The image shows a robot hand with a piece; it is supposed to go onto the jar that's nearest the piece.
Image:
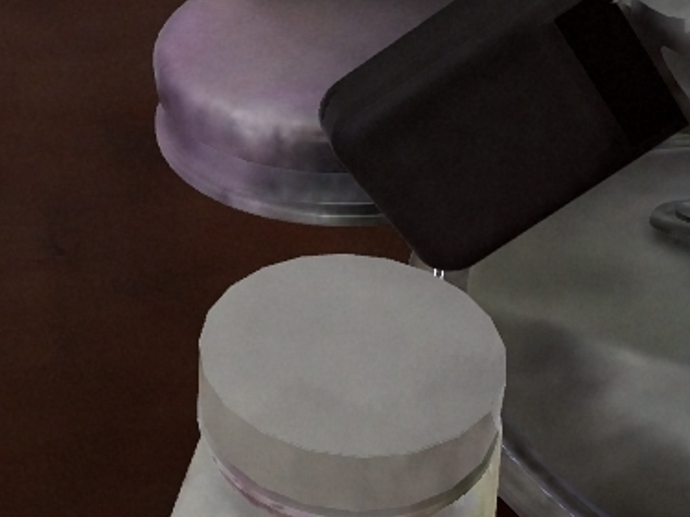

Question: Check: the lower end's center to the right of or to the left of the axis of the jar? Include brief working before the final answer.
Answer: Lower end at (355, 114), jar at (352, 344)
Gap along the axis ≈ 33.8 mm
Pushed straight on, it lands at (338, 348)
Its miss has a component of 13.7 px to the left
Scale that way ≈ 7.98 px/mm
Offset = 13.7 / 7.98 = 1.7 mm
Answer: left
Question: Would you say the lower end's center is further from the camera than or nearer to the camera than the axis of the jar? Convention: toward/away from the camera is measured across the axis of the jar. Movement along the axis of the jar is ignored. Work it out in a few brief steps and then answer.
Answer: Lower end at (355, 114), jar at (352, 344)
Gap along the axis ≈ 33.8 mm
Pushed straight on, it lands at (338, 348)
Its miss has a component of 5.6 px nearer to the camera
Scale that way ≈ 5.2 px/mm
Offset = 5.6 / 5.2 = 1.1 mm
Answer: nearer
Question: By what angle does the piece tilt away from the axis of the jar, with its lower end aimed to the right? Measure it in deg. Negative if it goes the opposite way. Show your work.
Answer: Lower end at (355, 114)
10 mm back along its center line: (352, 32)
If it were straight, that would be at (361, 32)
The difference has a component of 9.1 px to the left
At about 9.4 px/mm, that's 9.1 / 9.4 = 1.0 mm
Its top leans asin(1.0 / 10) = 6° that way, so its lower end points to the right
Answer: 6
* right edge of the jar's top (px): (507, 358)
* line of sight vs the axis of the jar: 50°
